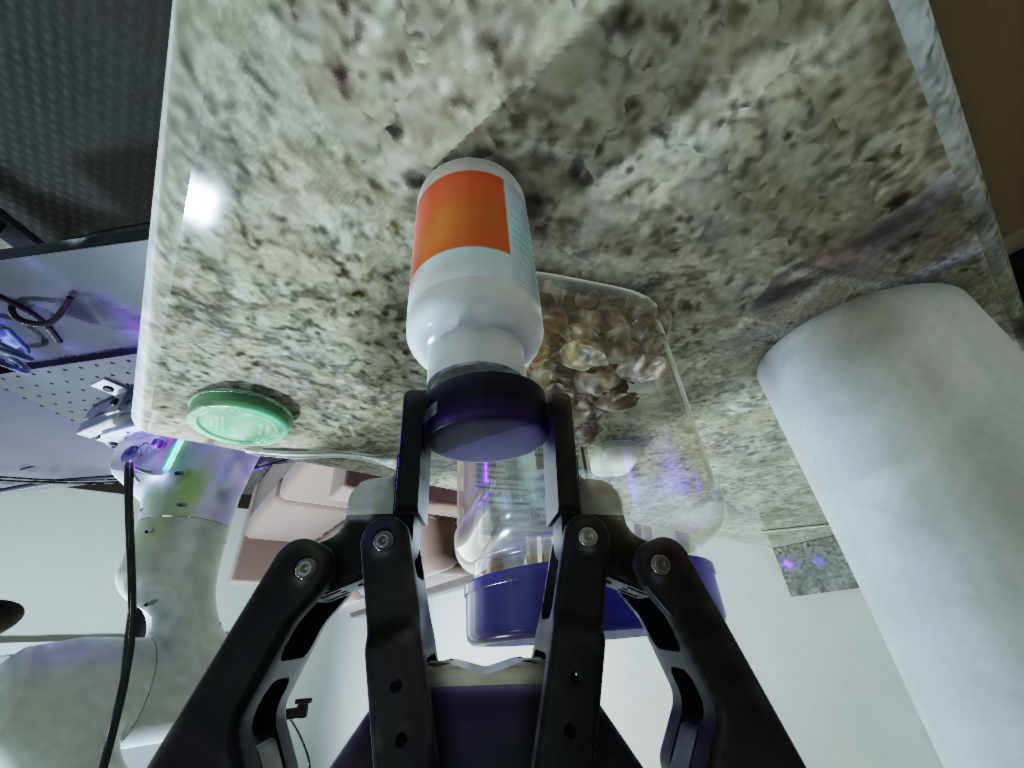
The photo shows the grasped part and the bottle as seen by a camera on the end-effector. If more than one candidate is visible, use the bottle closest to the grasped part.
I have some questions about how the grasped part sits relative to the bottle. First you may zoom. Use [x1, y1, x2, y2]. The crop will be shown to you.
[320, 260, 550, 490]
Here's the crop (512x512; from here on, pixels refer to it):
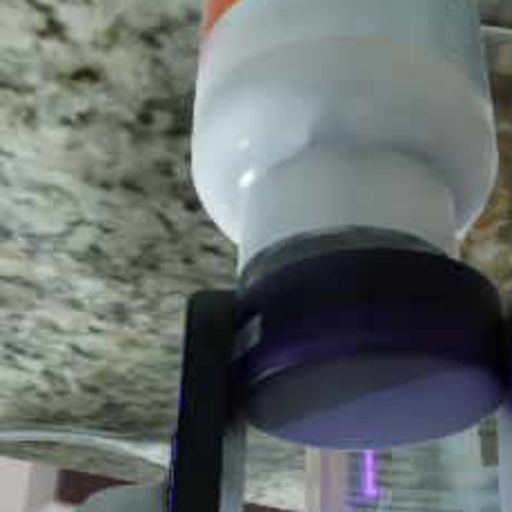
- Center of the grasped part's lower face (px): (369, 314)
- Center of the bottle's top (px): (350, 292)
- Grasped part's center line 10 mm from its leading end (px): (372, 375)
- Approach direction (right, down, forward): [-0.06, -0.83, 0.55]
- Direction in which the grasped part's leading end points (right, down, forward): [-0.07, -0.87, 0.50]
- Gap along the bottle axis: 4.2 mm
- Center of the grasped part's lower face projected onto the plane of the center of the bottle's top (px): (368, 291)

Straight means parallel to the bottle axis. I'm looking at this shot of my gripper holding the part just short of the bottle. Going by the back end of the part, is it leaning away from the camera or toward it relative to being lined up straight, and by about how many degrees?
Away from the camera, 3.4°

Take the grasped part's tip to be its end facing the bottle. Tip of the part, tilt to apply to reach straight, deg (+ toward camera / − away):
-3.4°
